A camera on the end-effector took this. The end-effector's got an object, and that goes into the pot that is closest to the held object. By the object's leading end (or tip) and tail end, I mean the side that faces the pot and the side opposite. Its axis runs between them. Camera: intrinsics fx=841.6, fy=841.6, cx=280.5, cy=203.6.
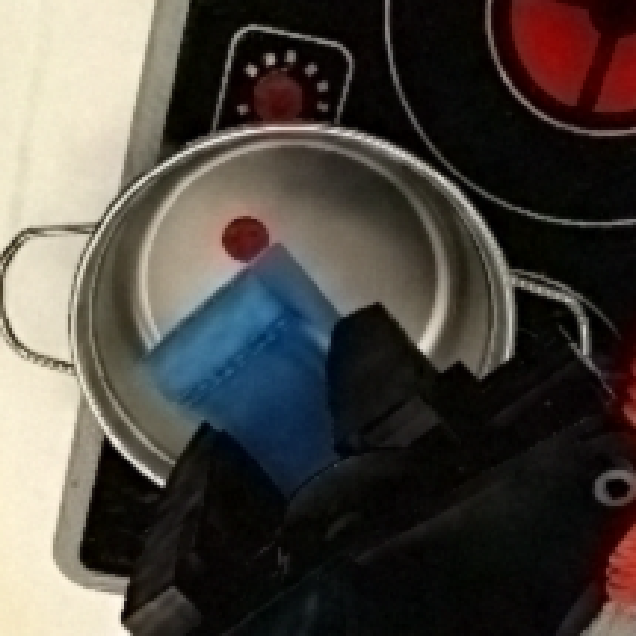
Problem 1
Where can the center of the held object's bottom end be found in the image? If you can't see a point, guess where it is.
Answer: [321, 393]
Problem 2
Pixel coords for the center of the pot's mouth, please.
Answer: [292, 340]
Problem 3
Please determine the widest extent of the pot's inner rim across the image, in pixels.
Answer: 427 px
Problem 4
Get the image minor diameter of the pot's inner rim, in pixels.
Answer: 383 px
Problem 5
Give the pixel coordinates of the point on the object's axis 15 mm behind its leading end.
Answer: [312, 420]
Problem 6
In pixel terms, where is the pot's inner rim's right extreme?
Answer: [507, 334]
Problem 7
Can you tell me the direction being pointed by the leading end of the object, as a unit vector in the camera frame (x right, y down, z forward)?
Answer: [0.16, -0.14, 0.98]
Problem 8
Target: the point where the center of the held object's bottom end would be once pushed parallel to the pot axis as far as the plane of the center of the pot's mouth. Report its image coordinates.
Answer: [319, 364]
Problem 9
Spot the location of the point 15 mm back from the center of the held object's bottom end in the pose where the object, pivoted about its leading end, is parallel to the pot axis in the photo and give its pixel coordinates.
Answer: [324, 433]
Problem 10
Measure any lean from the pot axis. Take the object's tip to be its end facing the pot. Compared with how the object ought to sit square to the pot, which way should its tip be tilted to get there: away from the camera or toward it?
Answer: Toward it
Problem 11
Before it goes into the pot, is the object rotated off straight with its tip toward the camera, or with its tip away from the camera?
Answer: It's rotated with its tip away from the camera.
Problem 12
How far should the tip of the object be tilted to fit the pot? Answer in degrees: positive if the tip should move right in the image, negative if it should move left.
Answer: -8.4°
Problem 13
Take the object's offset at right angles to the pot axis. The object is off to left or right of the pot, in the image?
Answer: Right
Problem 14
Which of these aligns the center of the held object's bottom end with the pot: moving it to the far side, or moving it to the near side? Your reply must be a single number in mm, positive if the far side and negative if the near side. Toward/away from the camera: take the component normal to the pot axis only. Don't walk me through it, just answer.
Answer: -6
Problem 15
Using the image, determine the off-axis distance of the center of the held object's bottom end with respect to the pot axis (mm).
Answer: 9 mm
